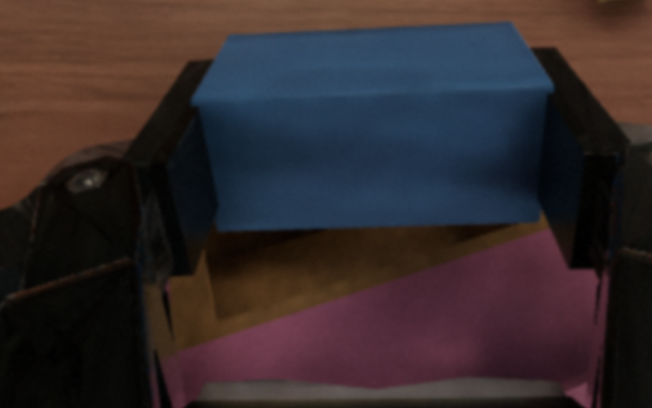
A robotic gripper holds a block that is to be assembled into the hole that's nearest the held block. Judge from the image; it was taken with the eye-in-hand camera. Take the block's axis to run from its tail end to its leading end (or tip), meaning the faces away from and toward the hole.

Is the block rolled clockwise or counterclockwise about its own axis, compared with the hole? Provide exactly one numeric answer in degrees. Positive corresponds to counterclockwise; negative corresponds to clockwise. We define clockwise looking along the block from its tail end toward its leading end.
-22
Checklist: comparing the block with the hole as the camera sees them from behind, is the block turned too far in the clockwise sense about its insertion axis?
Yes
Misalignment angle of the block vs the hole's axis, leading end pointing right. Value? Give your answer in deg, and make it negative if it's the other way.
0
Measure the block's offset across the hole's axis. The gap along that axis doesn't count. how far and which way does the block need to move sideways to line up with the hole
5.3 mm left
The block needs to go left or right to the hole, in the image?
Left
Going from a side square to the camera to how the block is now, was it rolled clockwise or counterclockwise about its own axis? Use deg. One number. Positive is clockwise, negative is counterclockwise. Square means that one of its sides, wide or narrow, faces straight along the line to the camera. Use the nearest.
1
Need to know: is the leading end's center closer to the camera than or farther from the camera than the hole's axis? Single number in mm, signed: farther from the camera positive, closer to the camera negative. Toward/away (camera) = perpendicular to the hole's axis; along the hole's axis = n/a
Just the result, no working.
-2.3
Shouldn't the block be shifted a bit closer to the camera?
No
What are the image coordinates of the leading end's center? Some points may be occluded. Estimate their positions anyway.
(374, 180)
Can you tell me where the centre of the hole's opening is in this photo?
(351, 215)
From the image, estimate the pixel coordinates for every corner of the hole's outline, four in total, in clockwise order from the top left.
(194, 208), (444, 142), (522, 222), (214, 322)
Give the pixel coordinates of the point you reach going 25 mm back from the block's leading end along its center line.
(369, 72)
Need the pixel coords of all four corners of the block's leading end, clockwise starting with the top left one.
(245, 146), (504, 137), (541, 224), (215, 233)
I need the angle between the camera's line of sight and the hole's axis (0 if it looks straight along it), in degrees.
50 degrees
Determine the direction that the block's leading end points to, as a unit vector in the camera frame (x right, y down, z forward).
[0.06, 0.90, 0.42]
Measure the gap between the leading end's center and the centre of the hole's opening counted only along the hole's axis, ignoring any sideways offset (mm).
10.6 mm
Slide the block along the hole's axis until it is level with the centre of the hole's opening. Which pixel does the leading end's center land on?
(376, 221)
